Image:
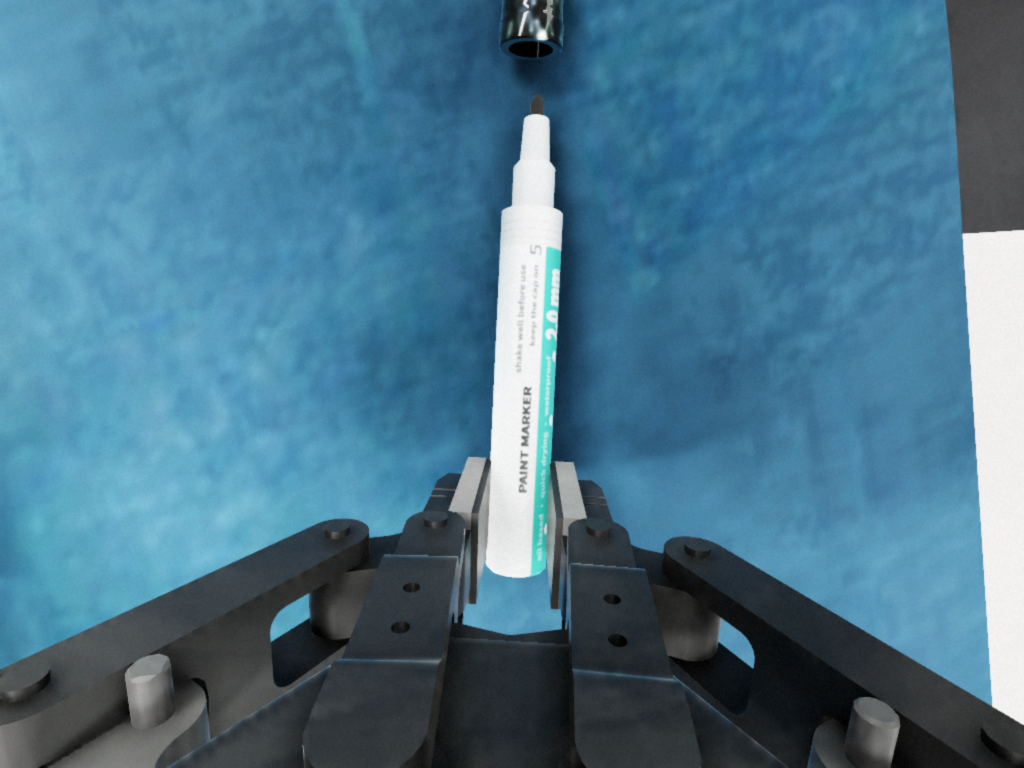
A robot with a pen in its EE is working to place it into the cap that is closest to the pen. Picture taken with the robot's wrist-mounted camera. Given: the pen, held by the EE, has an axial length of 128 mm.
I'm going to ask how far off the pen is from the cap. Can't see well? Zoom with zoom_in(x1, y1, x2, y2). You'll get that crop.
zoom_in(400, 0, 650, 250)
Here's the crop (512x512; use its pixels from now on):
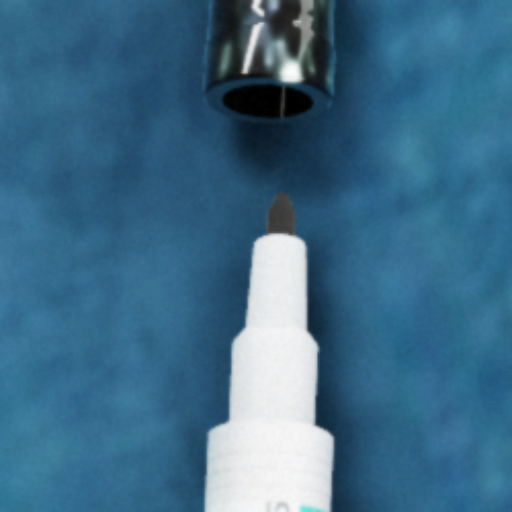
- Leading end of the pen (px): [282, 195]
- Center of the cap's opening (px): [267, 101]
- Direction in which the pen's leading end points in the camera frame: [0.05, -1.00, -0.02]
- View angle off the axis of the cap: 72°
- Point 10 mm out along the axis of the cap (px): [263, 187]
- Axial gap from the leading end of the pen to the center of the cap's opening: 10.3 mm
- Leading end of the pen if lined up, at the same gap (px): [263, 190]
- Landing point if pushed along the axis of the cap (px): [286, 108]

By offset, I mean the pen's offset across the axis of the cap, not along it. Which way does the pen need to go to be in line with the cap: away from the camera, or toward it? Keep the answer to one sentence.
It needs to go toward the camera.

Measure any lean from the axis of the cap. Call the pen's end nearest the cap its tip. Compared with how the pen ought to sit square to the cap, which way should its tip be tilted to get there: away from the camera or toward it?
Toward it

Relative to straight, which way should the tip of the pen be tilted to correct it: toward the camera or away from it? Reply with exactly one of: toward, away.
toward
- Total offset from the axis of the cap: 3.2 mm
